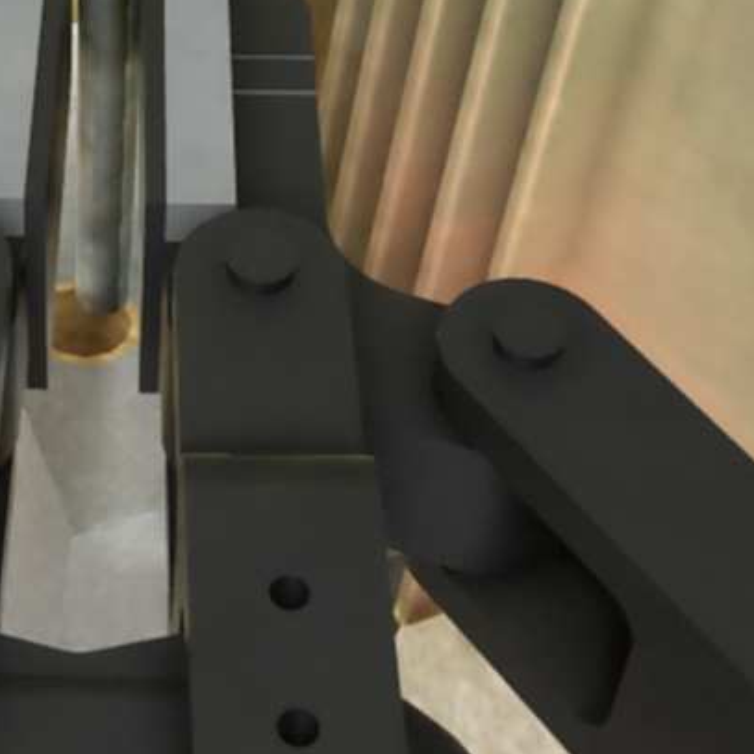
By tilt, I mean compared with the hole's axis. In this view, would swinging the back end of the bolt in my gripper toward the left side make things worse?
Yes
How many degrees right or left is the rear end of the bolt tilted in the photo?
3° left.
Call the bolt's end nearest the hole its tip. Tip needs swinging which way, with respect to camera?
Toward the camera.
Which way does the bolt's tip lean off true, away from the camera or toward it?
Away
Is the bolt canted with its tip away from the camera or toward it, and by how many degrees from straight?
Tip away from the camera, 14°
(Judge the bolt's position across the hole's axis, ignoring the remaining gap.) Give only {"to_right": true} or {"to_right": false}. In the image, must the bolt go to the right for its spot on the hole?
{"to_right": false}
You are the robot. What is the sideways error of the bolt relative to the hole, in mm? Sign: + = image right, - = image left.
+1.8 mm
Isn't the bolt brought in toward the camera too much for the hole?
No
